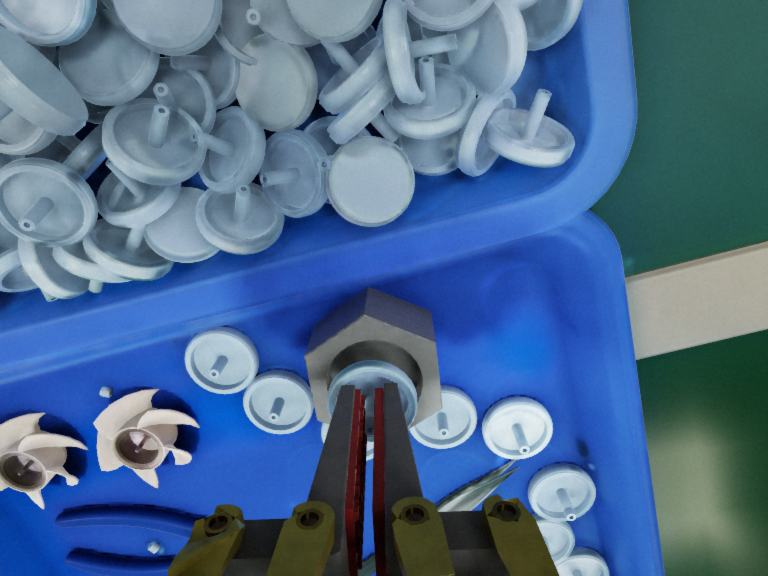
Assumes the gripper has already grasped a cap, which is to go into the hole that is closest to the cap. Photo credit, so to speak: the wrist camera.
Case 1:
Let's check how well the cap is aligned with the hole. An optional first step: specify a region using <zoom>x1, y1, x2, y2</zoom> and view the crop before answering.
<zoom>260, 280, 440, 460</zoom>
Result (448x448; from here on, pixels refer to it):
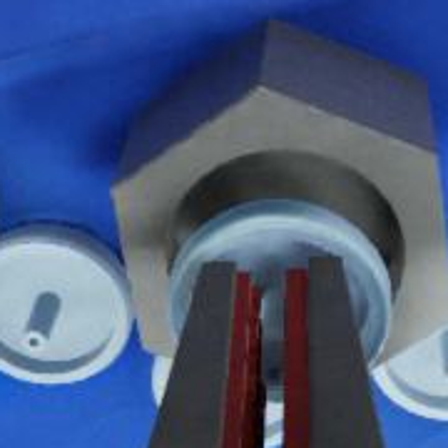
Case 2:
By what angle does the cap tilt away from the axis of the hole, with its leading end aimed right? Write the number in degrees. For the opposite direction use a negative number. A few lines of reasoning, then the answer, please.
Leading end at [280, 288]
10 mm back along its center line: [277, 331]
If it were straight, that would be at [277, 328]
The difference has a component of 0.1 px left
At about 7.23 px/mm, that's 0.1 / 7.23 = 0.0 mm
Its back end leans asin(0.0 / 10) = 0° that way
Answer: 0
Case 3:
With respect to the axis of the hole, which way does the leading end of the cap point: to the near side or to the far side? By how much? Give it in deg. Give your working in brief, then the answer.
If it were straight, the cap would be seen about 33° from end-on
It's seen about 35° from end-on
Its back end leans 35 - 33 = 2° to the far side, so its leading end points to the near side
Answer: near side, 2 deg
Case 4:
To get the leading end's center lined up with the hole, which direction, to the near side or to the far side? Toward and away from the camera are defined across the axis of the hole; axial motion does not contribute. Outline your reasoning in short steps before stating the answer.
Leading end at [280, 288], hole at [285, 257]
Gap along the axis ≈ 13.4 mm
Pushed straight in, it lands at [284, 241]
Its miss has a component of 16.1 px to the near side
Scale that way ≈ 5.6 px/mm
Offset = 16.1 / 5.6 = 2.9 mm
Answer: far side
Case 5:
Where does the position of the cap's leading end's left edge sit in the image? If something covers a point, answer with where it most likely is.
[175, 280]
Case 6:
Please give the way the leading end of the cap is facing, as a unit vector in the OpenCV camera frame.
[0.03, -0.40, 0.92]
